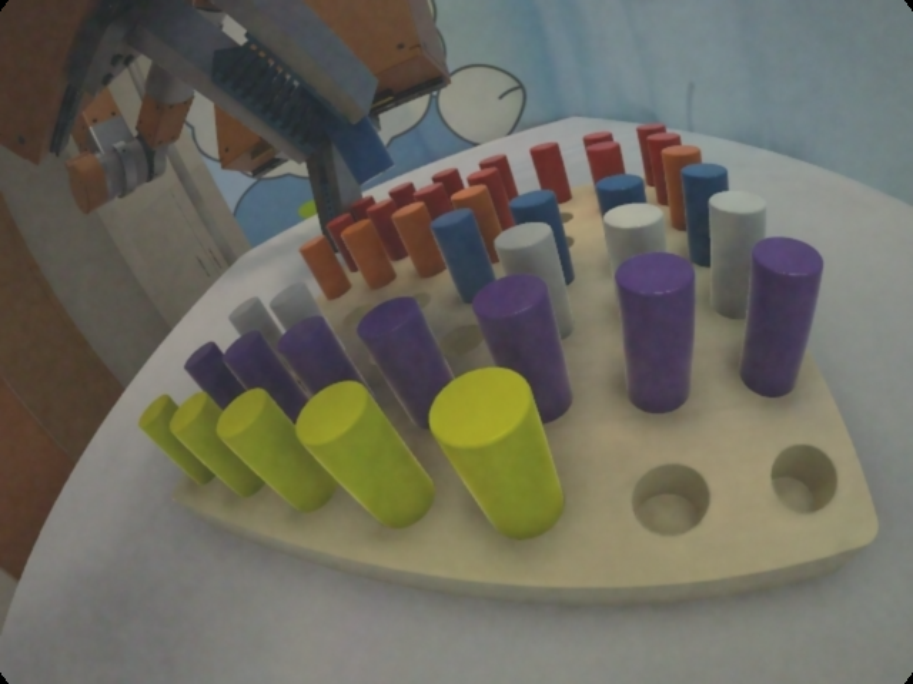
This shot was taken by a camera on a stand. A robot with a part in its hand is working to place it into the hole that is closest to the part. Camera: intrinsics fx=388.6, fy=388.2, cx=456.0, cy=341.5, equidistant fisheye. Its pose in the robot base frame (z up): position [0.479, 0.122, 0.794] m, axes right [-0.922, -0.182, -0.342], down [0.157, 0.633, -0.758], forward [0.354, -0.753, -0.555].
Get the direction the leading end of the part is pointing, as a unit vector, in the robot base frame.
[-0.15, 0.08, -0.98]
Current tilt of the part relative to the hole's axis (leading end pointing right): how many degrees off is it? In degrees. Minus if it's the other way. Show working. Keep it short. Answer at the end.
Leading end at [377, 175]
20 mm back along its center line: [348, 126]
If it were straight, that would be at [353, 122]
The difference has a component of 6.1 px left
At about 3.08 px/mm, that's 6.1 / 3.08 = 2.0 mm
Its top leans asin(2.0 / 20) = 6° that way, so its leading end points right
So: 6
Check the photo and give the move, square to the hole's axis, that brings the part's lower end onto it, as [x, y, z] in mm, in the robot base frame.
[6.1, 5.0, 0.0]
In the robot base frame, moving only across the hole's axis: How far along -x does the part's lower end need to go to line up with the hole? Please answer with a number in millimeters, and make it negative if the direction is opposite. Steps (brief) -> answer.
Move right ≈ -7.7 mm, along [-0.89, -0.46, 0.00]
Move farther from the camera ≈ -1.7 mm, along [0.46, -0.89, 0.00]
x: -7.7 × -0.89 + -1.7 × 0.46 = 6.1 mm
So: -6.1
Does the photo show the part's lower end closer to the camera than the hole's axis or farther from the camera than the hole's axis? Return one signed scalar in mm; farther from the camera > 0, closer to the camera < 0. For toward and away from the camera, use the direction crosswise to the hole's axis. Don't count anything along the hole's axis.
1.7
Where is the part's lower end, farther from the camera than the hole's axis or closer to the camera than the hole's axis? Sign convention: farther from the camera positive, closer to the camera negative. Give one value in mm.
1.7
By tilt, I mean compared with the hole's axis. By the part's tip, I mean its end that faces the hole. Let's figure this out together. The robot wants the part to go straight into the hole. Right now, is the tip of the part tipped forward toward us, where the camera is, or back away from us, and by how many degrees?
Forward toward us, 8 degrees.
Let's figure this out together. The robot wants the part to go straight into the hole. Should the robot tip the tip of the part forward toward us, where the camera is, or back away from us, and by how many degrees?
Back away from us, 8 degrees.
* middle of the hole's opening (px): [413, 303]
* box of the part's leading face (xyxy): [358, 164, 396, 186]
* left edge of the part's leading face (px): [358, 186]
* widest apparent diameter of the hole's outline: 37 px
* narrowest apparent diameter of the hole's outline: 16 px
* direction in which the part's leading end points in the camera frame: [0.46, 0.77, 0.43]
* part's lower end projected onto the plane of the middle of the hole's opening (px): [431, 293]
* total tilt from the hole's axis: 10°
